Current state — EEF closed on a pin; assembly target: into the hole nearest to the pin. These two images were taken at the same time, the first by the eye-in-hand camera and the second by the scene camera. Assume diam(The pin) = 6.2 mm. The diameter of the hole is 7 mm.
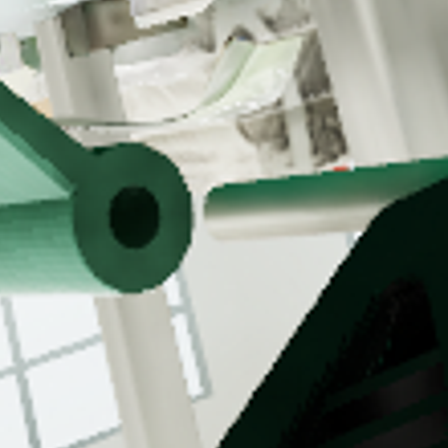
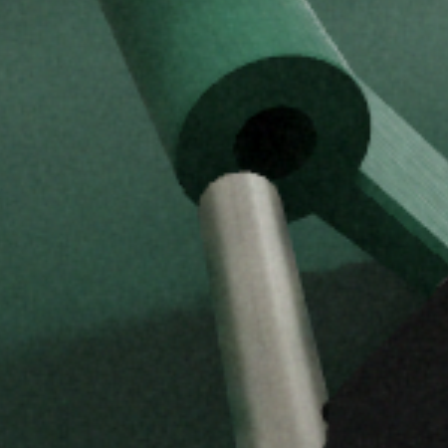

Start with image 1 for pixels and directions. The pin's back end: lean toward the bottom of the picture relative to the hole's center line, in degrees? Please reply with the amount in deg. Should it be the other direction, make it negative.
-1
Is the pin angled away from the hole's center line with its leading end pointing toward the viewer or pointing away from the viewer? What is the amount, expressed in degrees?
toward, 9°
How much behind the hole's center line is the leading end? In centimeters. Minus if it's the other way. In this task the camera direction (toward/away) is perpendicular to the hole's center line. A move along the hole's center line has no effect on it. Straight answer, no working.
0.6
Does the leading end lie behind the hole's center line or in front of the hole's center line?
behind
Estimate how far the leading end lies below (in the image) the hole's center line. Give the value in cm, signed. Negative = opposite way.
0.0
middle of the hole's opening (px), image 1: (134,216)
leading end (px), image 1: (219,213)
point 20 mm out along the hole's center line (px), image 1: (227,208)
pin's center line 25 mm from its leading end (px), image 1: (380,197)
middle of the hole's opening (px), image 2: (275,143)
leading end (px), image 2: (238,203)
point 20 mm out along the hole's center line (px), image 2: (353,287)
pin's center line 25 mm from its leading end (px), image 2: (282,420)
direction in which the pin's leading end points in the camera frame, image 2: [-0.24, -0.49, 0.84]
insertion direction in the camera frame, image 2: [-0.38, -0.49, 0.78]
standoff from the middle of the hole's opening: 0.9 cm
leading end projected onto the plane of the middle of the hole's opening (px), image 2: (207,138)
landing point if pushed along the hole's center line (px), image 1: (177,217)
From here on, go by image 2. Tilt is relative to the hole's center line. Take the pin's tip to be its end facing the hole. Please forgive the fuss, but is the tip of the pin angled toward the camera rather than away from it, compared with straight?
No
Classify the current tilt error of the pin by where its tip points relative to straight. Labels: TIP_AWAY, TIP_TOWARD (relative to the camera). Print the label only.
TIP_AWAY
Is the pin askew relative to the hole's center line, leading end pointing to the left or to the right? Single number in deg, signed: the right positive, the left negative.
8
